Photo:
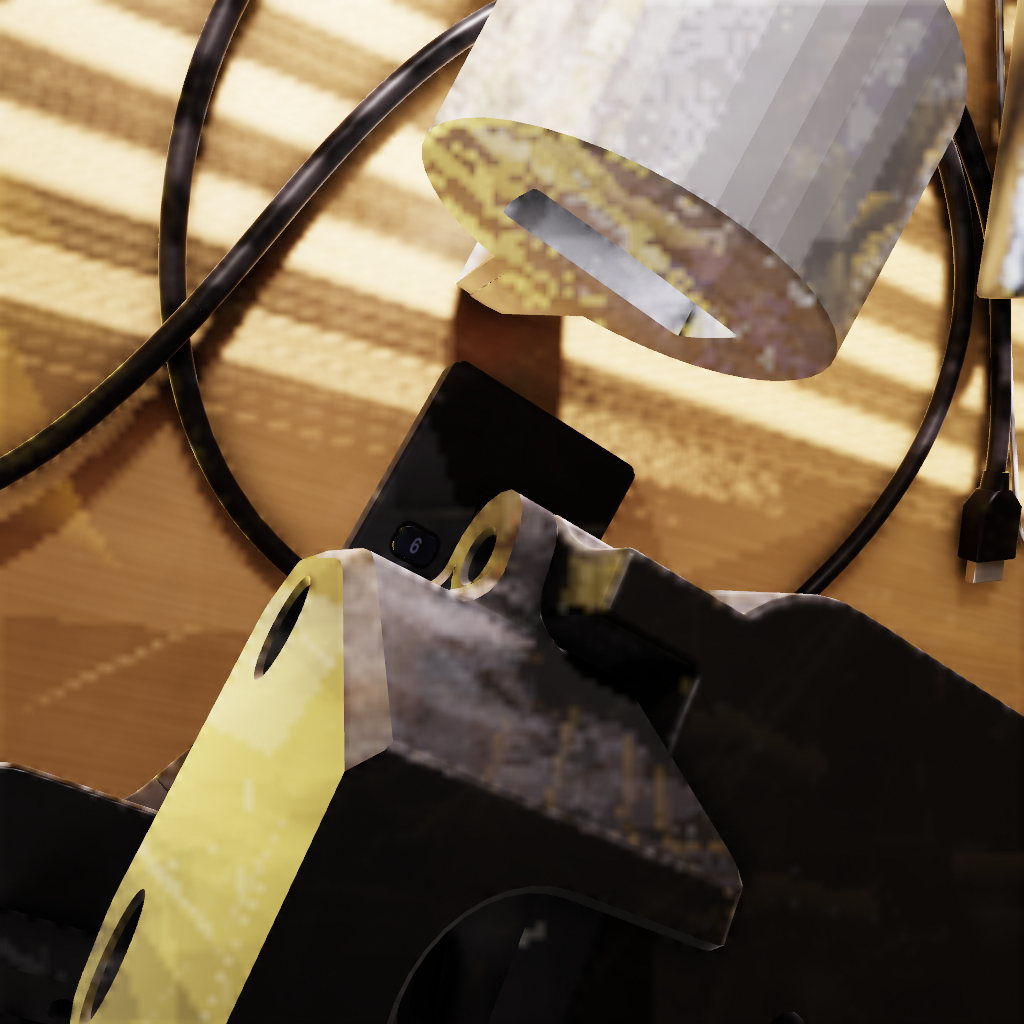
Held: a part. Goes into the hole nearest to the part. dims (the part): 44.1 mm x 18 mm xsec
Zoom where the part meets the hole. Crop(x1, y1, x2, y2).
crop(440, 70, 980, 610)
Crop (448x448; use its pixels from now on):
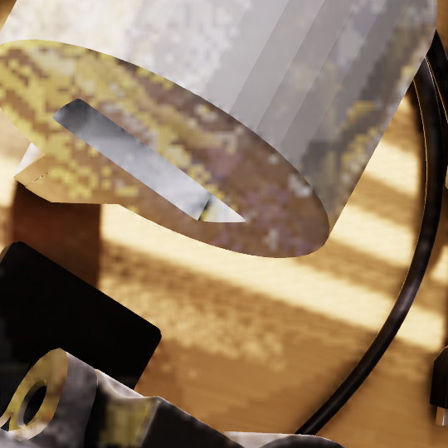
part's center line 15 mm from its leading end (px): [54, 339]
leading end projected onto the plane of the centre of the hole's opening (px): [136, 187]
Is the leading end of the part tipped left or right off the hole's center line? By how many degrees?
right, 1°
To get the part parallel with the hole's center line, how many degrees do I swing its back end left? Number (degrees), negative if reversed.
-1
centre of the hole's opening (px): [148, 167]
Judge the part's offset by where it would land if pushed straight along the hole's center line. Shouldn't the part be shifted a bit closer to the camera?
Yes
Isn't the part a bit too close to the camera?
No
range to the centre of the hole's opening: 15.4 cm
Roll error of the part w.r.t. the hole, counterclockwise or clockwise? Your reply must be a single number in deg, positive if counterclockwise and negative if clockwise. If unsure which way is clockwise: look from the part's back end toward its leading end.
6
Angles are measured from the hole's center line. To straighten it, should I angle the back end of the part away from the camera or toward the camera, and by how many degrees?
Away from the camera, 4 degrees
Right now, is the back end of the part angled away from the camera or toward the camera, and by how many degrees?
Toward the camera, 4 degrees
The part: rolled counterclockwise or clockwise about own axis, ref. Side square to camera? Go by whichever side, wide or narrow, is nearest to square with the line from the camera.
clockwise
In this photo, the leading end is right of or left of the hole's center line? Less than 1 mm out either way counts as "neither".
neither
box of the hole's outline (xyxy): [46, 96, 250, 223]
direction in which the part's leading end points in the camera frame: [0.48, -0.87, 0.07]
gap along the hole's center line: 28.3 mm
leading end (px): [83, 287]
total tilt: 4°
